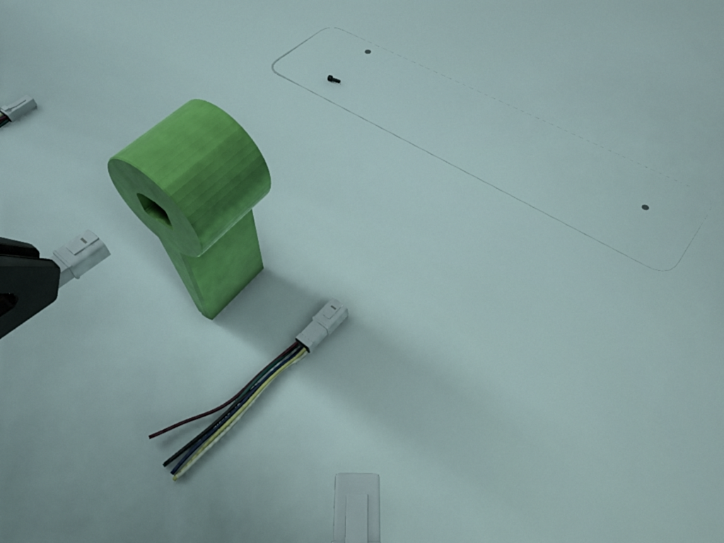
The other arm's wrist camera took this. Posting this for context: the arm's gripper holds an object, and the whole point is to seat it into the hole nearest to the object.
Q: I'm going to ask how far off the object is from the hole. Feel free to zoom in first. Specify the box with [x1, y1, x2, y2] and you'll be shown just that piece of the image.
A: [0, 120, 200, 320]
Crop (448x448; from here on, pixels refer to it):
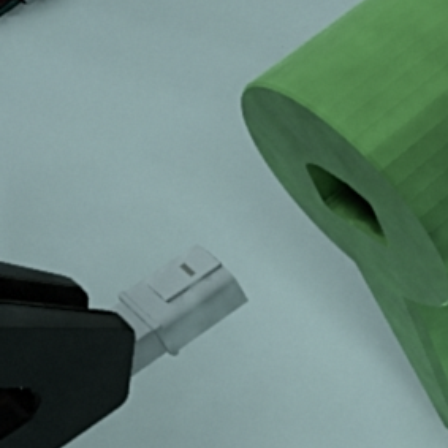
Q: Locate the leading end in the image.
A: (223, 270)
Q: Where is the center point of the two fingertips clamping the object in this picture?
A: (100, 334)
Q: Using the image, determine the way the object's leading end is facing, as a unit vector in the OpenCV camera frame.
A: [0.68, -0.60, 0.42]
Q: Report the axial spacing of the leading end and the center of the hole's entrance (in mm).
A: 20
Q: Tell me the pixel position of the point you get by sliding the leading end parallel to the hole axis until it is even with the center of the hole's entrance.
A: (319, 192)
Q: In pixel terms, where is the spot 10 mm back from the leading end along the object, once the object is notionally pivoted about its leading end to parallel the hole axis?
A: (172, 311)
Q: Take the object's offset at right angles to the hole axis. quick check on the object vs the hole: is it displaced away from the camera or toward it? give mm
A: away from the camera, 7 mm
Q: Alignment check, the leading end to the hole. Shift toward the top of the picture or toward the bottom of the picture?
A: Down
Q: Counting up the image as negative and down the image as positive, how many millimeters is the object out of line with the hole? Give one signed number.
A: -4 mm
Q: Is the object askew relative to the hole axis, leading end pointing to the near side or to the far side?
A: Near side
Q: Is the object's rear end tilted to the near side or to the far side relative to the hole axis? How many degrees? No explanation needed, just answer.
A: 4.5° to the far side
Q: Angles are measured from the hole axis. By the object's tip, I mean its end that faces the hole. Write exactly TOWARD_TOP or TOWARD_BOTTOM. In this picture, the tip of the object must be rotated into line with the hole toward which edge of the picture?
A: TOWARD_TOP
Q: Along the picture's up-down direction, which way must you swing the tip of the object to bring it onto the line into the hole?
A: Upward
